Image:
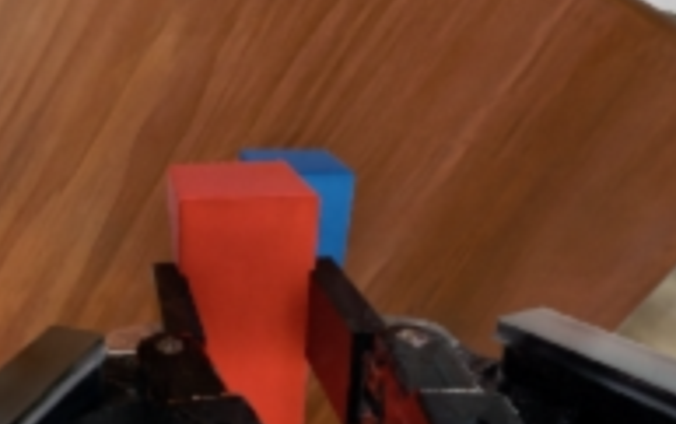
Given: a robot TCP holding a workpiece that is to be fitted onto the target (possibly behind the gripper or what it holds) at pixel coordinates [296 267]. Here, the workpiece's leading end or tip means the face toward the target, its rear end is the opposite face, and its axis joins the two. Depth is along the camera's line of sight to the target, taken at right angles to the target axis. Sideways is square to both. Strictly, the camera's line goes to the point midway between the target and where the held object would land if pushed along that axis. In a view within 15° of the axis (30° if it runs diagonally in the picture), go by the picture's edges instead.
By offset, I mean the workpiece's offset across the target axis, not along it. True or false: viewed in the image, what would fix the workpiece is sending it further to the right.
True
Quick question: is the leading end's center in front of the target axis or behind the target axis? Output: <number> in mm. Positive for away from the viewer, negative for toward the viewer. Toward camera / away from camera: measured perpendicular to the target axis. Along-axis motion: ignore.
-23.3
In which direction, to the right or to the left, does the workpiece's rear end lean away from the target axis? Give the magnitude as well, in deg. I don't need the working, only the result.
0°
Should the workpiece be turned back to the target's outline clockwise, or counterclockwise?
clockwise
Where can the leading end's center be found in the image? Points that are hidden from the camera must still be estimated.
(223, 272)
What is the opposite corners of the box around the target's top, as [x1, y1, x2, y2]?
[241, 172, 357, 354]
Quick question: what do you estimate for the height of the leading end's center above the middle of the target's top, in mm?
30.6 mm
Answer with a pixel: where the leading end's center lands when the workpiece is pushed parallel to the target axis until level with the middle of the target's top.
(207, 232)
